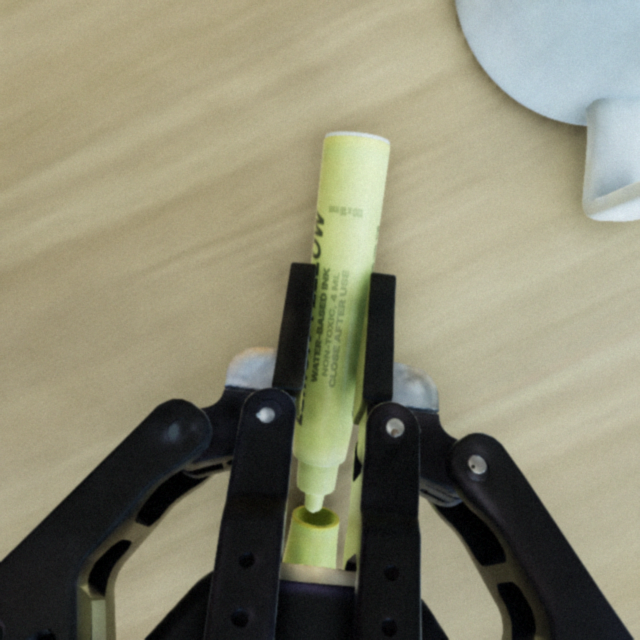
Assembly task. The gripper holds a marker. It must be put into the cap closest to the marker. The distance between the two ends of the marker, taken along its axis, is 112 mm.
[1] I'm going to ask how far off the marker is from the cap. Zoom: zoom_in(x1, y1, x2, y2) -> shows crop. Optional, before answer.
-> zoom_in(220, 410, 410, 600)
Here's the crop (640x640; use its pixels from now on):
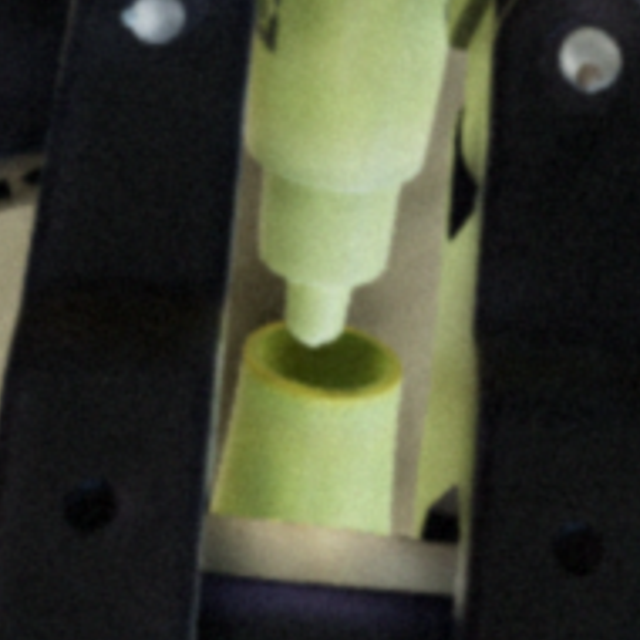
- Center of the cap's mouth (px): (323, 356)
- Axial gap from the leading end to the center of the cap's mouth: 5 mm
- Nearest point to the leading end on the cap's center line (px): (331, 304)
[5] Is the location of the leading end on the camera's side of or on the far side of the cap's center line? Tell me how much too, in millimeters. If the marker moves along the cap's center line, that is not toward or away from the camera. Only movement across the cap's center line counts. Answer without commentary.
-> Camera's side, 9 mm
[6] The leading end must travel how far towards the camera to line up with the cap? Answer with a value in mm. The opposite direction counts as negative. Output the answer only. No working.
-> -9
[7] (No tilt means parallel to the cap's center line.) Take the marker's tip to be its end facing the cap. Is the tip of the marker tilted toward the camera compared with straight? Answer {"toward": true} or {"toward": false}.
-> {"toward": false}
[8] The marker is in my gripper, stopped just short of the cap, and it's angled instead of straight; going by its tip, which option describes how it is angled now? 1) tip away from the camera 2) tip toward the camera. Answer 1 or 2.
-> 1
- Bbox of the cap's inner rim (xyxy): [258, 325, 388, 390]
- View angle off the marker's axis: 60°
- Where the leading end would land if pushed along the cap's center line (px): (303, 402)
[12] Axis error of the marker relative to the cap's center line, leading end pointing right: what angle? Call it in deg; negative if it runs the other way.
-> 1
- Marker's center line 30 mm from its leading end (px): (348, 37)
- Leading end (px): (311, 346)
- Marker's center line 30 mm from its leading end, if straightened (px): (356, 30)
